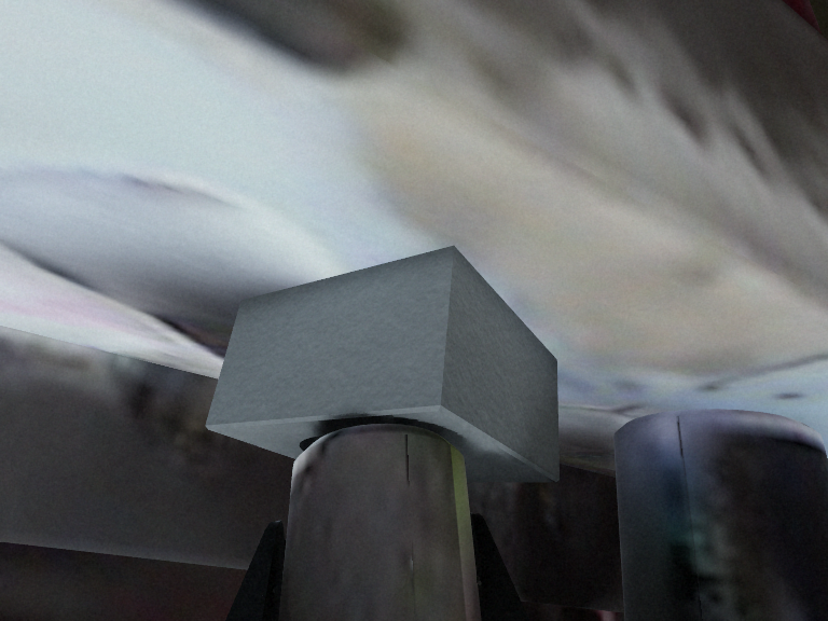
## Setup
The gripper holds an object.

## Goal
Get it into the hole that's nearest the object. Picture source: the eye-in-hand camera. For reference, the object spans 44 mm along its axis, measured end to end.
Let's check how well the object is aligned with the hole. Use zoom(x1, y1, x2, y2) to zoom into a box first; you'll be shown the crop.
zoom(90, 131, 580, 621)
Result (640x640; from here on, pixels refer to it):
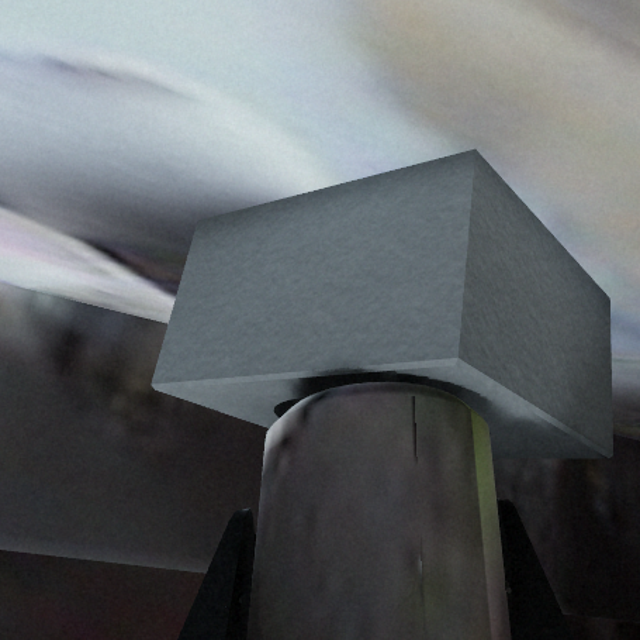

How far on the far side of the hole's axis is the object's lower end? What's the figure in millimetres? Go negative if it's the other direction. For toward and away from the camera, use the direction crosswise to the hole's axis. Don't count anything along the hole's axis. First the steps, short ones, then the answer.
Leading end at (377, 420), hole at (381, 424)
Gap along the axis ≈ 2.9 mm
Pushed straight in, it lands at (381, 396)
Its miss has a component of 28.2 px closer to the camera
Scale that way ≈ 1.71 px/mm
Offset = 28.2 / 1.71 = 16.5 mm
=> -16.5

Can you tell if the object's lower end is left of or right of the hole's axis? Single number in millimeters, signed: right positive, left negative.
-0.5

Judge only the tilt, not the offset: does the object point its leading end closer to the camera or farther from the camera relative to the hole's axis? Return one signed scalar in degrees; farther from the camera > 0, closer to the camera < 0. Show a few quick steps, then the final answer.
If it were straight, the object would be seen about 78° from end-on
It's seen about 68° from end-on
Its tail end leans 78 - 68 = 10° closer to the camera, so its leading end points farther from the camera
=> 10
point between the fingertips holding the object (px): (379, 514)
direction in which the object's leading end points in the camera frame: [-0.04, -0.80, 0.60]
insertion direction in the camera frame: [0.10, -0.88, 0.46]
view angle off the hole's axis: 78°
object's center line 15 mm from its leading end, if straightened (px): (359, 558)
